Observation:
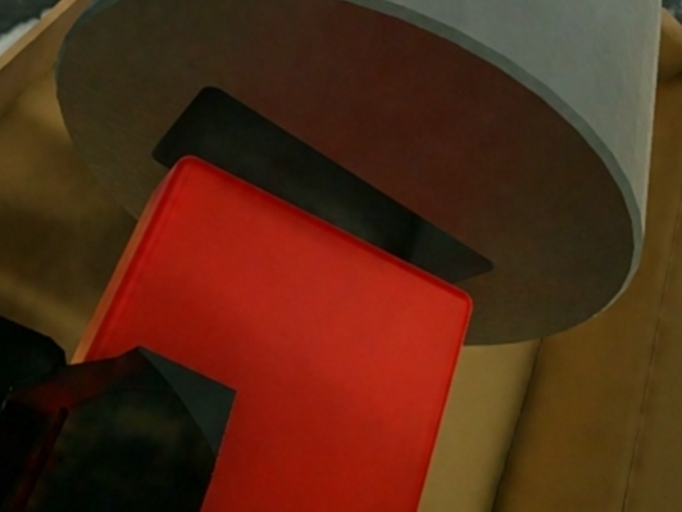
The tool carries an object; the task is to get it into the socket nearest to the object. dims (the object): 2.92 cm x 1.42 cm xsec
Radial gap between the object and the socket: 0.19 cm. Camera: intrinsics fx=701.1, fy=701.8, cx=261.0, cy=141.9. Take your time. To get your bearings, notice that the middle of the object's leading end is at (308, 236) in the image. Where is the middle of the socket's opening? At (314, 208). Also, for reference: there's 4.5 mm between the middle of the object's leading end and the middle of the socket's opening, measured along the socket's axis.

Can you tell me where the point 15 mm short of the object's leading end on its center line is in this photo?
(249, 394)
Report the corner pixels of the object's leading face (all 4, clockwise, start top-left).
(185, 146), (481, 295), (402, 305), (155, 184)
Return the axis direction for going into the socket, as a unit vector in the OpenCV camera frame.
[0.36, -0.77, 0.53]
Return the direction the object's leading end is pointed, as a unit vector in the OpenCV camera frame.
[0.37, -0.85, 0.38]
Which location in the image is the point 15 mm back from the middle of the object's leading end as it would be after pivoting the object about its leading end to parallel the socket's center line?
(250, 389)
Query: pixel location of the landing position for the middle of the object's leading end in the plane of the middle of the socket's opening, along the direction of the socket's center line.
(323, 197)
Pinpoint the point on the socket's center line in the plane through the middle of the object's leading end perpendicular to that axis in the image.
(299, 246)
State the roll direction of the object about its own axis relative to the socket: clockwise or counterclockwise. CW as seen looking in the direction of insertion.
Counterclockwise
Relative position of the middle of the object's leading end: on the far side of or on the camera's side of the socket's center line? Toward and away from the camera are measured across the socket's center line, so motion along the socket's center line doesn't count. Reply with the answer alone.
Camera's side
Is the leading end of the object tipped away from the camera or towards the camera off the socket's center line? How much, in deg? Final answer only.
9.9° towards
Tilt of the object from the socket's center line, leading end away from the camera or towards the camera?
Towards
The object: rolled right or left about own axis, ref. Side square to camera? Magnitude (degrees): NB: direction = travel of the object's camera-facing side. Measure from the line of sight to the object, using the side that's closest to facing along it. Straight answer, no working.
17.1° right
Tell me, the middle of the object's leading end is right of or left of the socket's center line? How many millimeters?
0 mm
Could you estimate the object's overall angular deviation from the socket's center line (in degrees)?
9.9
